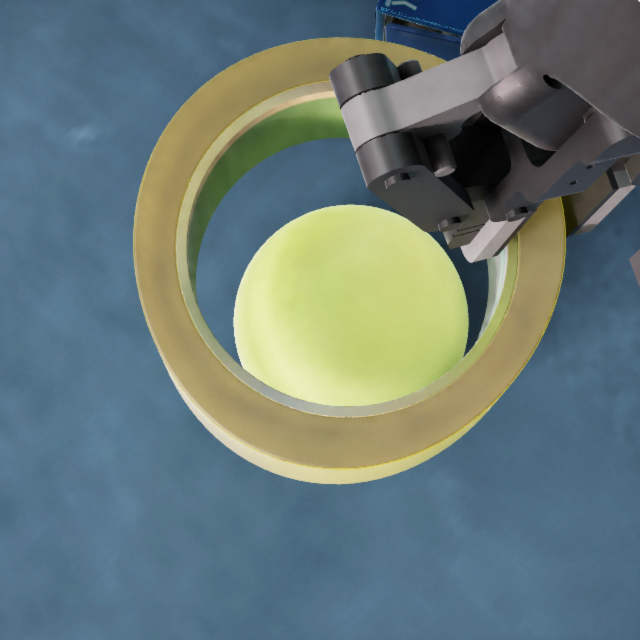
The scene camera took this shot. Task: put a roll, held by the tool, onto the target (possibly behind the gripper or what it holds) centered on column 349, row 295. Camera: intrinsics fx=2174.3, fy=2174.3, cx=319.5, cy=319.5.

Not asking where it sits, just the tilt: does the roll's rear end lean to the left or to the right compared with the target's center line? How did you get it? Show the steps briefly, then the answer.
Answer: Lower end at (342, 282)
30 mm back along its center line: (345, 262)
If it were straight, that would be at (340, 254)
The difference has a component of 4.8 px to the right
At about 4.09 px/mm, that's 4.8 / 4.09 = 1.2 mm
Its rear end leans asin(1.2 / 30) = 2° that way, so its lower end points to the left
Final answer: right
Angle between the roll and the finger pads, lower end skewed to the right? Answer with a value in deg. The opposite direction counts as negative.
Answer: 13
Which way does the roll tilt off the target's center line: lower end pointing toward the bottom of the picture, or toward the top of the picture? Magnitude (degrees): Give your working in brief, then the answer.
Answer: Lower end at (342, 282)
30 mm back along its center line: (345, 262)
If it were straight, that would be at (340, 254)
The difference has a component of 8.3 px toward the bottom of the picture
At about 3.97 px/mm, that's 8.3 / 3.97 = 2.1 mm
Its rear end leans asin(2.1 / 30) = 4° that way, so its lower end points toward the top of the picture
Final answer: up, 4 degrees
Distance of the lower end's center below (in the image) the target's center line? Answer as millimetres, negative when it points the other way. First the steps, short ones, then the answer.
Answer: Lower end at (342, 282), target at (349, 295)
Gap along the axis ≈ 10.9 mm
Pushed straight on, it lands at (343, 291)
Its miss has a component of 3.9 px toward the top of the picture
Scale that way ≈ 3.7 px/mm
Offset = 3.9 / 3.7 = 1.1 mm
Final answer: -1.1
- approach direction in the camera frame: [0.03, 0.21, 0.98]
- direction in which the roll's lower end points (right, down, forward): [-0.01, 0.15, 0.99]
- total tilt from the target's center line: 5 degrees
